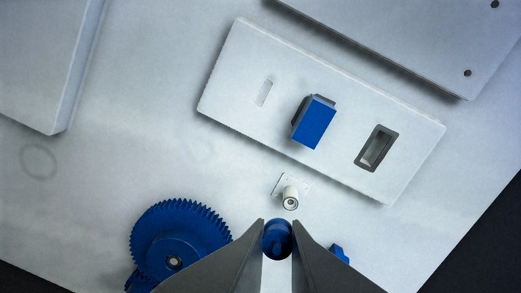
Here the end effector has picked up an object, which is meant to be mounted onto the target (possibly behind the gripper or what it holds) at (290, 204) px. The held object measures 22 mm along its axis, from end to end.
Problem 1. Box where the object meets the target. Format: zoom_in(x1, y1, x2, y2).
zoom_in(220, 180, 330, 290)
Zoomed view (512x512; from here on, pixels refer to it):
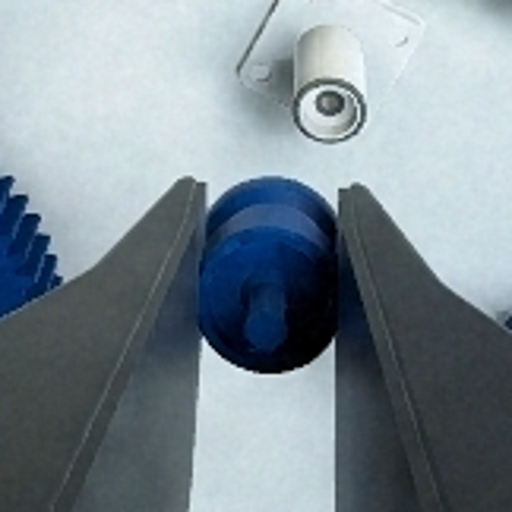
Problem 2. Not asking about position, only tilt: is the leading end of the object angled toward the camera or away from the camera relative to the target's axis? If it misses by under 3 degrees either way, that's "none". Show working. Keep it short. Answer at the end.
If it were straight, the object would be seen about 33° from end-on
It's seen about 18° from end-on
Its rear end leans 33 - 18 = 15° toward the camera, so its leading end points away from the camera
Answer: Away
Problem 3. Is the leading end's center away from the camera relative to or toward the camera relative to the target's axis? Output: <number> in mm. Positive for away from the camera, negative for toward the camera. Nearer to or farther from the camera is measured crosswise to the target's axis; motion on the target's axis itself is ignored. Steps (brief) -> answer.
Leading end at [272, 247], target at [329, 112]
Gap along the axis ≈ 23.9 mm
Pushed straight on, it lands at [279, 131]
Its miss has a component of 20.4 px away from the camera
Scale that way ≈ 7.83 px/mm
Offset = 20.4 / 7.83 = 2.6 mm
Answer: +2.6
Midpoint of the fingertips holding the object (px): [278, 244]
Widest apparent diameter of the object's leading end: 150 px
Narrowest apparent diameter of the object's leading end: 143 px
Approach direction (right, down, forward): [0.08, -0.30, 0.95]
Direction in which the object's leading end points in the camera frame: [0.08, -0.06, 0.99]
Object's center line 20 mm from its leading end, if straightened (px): [264, 376]
